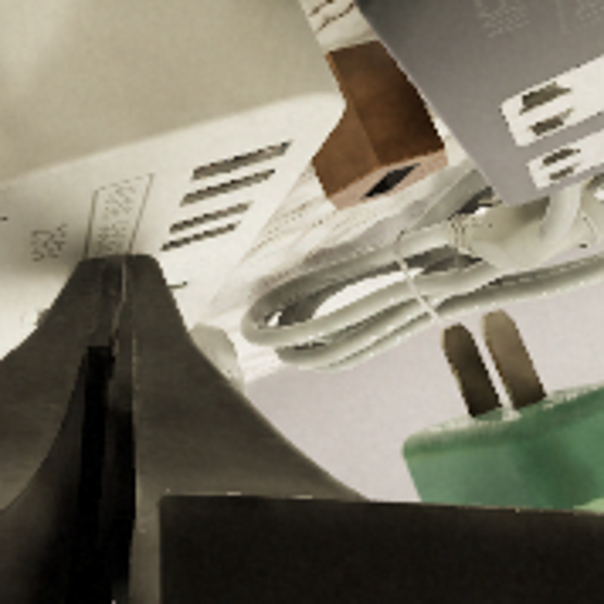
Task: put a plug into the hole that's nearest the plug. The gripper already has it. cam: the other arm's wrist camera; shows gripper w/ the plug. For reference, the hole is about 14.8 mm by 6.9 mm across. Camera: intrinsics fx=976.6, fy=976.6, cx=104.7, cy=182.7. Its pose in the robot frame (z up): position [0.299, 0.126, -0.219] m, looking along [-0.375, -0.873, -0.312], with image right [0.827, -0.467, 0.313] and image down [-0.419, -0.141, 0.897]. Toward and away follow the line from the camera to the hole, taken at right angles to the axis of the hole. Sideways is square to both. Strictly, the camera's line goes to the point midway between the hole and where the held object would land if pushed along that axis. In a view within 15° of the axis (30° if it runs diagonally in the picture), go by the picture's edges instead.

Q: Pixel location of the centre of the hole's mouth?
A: [389, 181]

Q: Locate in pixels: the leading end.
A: [470, 318]

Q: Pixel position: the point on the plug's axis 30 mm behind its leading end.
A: [543, 489]

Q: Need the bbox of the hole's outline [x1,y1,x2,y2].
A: [359, 162, 421, 200]

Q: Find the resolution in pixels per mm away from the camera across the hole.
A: 1.1

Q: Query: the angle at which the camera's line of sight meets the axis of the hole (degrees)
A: 78°

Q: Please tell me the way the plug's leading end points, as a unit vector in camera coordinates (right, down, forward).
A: [-0.32, -0.92, 0.24]

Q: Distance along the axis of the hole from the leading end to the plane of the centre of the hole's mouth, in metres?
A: 0.0297 m

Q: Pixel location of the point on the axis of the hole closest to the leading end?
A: [454, 327]

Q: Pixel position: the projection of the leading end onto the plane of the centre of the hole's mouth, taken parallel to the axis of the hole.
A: [400, 167]

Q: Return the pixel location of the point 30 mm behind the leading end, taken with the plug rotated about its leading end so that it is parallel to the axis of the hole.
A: [548, 490]

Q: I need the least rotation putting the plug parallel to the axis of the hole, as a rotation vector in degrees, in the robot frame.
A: [-4, 2, 0]

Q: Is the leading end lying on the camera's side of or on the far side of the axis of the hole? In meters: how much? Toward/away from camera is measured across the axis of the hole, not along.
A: Can't tell exactly from this view: somewhere between 0.0160 m to the camera's side and 0.0030 m to the camera's side. A closer look or another angle would help.

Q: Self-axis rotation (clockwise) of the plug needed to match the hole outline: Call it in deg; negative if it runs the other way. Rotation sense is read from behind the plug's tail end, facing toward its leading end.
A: -4

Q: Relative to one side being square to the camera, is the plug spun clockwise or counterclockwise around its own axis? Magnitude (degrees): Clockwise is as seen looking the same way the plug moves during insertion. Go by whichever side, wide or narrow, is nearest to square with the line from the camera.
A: Clockwise, 34°

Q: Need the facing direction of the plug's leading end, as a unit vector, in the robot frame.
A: [0.03, 0.07, -1.00]

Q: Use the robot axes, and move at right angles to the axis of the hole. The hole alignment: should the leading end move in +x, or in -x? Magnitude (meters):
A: -x, 0.0040 m

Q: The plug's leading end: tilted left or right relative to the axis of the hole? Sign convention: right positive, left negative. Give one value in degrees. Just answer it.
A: 1
